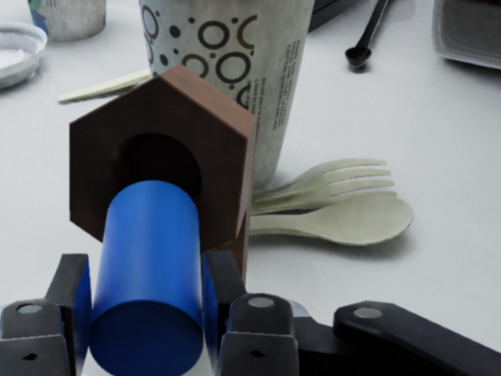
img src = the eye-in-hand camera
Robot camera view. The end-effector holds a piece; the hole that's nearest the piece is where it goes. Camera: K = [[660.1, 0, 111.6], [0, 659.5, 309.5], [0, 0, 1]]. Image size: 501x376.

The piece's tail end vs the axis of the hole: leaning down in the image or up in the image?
down
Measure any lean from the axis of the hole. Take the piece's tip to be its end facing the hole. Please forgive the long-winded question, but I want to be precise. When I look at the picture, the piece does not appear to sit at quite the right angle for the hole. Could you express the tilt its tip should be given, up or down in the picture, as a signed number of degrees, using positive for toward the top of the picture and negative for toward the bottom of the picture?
-14°
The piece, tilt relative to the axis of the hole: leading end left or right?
left
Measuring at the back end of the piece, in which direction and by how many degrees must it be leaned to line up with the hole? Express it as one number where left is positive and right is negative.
+11°
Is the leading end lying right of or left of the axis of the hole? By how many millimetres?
right, 2 mm
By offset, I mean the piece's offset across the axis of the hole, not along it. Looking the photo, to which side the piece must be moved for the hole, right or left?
Left
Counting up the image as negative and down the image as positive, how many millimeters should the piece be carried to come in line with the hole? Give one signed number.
-10 mm
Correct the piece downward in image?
No
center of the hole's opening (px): [152, 182]
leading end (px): [152, 220]
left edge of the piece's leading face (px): [106, 221]
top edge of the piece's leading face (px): [153, 179]
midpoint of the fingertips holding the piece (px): [145, 288]
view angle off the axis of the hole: 19°
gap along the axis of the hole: 9 mm
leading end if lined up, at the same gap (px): [146, 189]
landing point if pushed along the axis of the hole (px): [158, 212]
